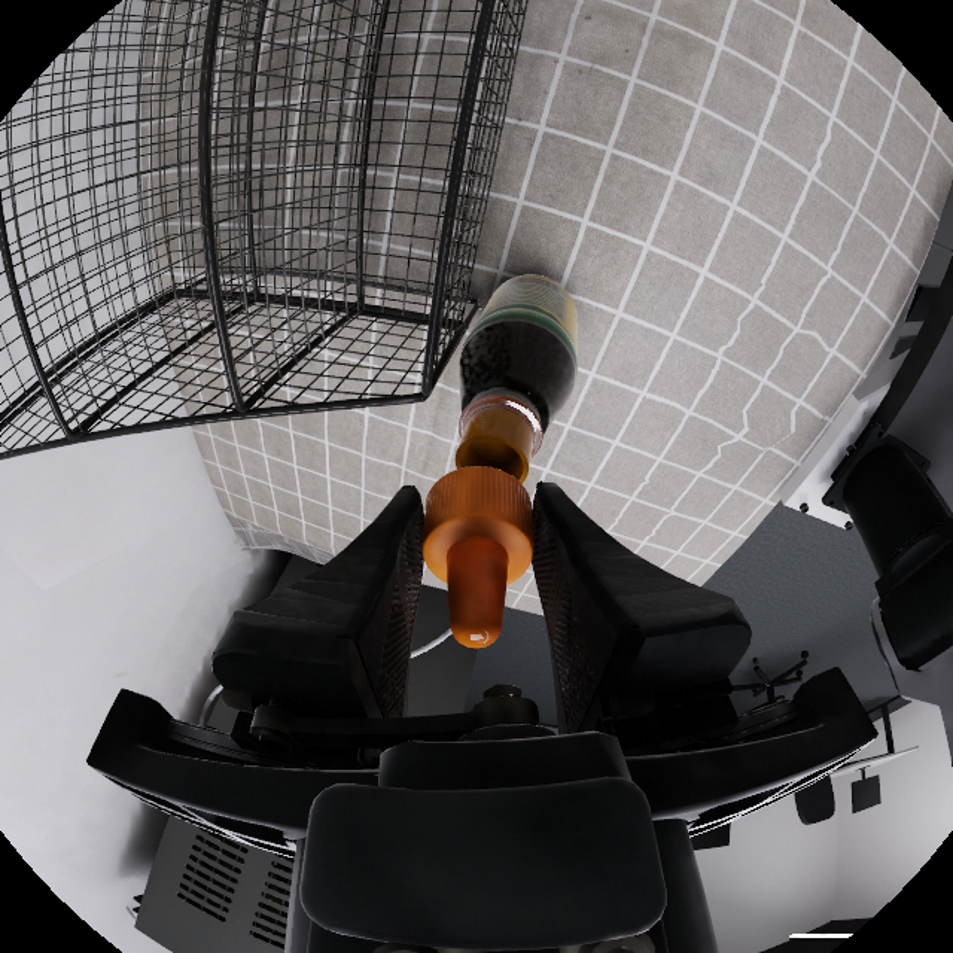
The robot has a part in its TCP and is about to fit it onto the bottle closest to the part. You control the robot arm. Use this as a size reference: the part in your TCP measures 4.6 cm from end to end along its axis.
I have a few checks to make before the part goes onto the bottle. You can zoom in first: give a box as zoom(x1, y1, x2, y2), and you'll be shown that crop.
zoom(330, 380, 640, 690)
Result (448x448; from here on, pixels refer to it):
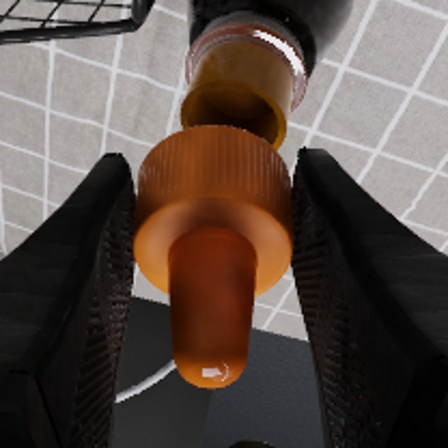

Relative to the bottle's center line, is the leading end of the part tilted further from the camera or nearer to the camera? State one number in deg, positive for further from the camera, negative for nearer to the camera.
9

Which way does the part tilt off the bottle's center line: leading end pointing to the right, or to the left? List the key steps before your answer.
Leading end at [213, 187]
30 mm back along its center line: [210, 300]
If it were straight, that would be at [179, 310]
The difference has a component of 26.7 px to the right
At about 5.82 px/mm, that's 26.7 / 5.82 = 4.6 mm
Its back end leans asin(4.6 / 30) = 9° that way, so its leading end points to the left
So: Left

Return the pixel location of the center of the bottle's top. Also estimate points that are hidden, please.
[232, 124]

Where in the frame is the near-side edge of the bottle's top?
[243, 82]

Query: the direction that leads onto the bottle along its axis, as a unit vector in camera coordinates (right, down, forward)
[0.20, -0.66, 0.72]

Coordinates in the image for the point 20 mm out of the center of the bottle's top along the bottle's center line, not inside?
[215, 186]

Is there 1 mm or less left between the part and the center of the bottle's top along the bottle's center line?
No

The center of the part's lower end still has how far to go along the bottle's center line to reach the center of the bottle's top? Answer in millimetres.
20.1 mm

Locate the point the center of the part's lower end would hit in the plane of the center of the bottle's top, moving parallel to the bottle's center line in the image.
[231, 124]
